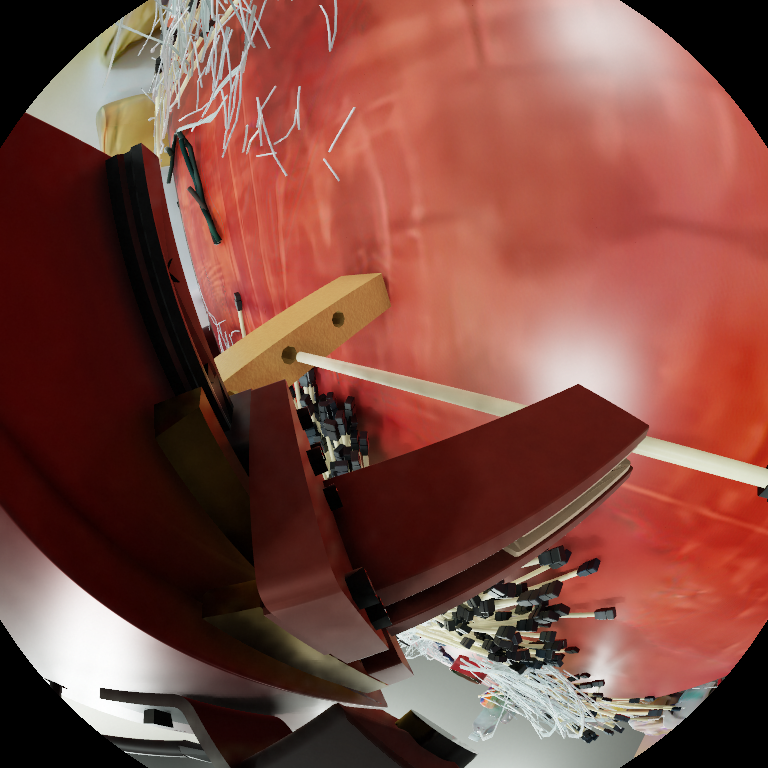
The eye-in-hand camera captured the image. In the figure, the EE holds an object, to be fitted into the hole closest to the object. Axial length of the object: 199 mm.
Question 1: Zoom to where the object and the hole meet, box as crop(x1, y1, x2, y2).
crop(250, 320, 350, 420)
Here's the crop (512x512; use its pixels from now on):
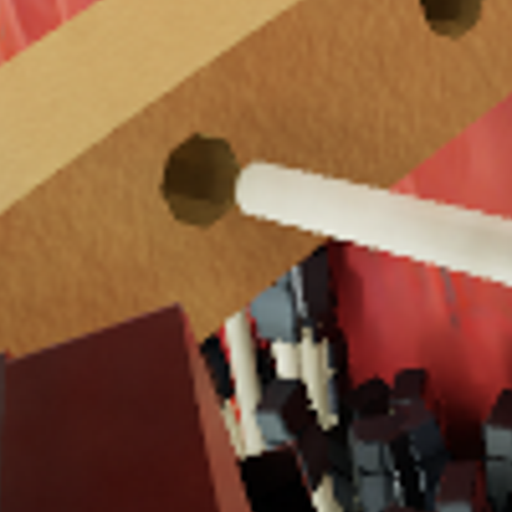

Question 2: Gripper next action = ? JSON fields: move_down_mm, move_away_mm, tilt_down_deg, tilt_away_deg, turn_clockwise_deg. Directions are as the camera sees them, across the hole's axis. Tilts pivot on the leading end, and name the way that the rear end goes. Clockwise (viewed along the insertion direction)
{"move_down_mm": 0.4, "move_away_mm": -1.5, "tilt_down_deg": -1, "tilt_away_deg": 0, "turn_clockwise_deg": 0}
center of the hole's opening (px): (201, 180)
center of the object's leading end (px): (258, 188)
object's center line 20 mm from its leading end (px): (392, 222)
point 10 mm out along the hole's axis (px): (260, 193)
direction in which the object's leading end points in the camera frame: [-0.75, -0.20, 0.63]
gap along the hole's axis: 7.4 mm
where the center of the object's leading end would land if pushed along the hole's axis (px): (215, 179)
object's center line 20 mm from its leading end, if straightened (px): (393, 217)
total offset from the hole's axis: 1.6 mm
